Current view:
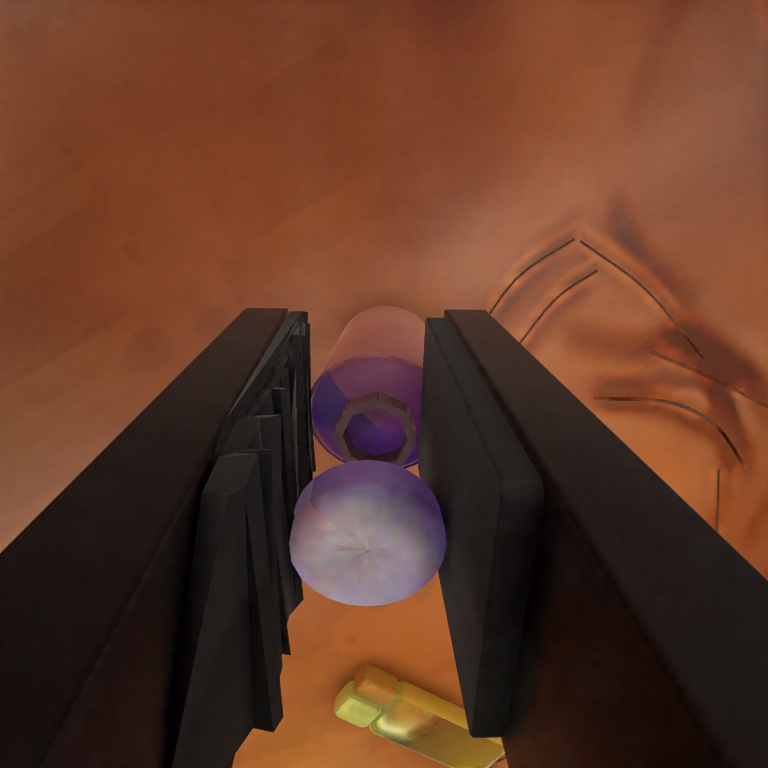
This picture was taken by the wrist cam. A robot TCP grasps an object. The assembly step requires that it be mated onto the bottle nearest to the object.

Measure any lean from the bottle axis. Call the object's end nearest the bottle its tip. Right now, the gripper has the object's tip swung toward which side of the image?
Left
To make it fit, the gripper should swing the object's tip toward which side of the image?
Right
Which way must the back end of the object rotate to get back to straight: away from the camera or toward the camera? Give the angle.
Away from the camera, 4.4°
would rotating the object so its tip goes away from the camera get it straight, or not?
no
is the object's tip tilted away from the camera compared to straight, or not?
yes
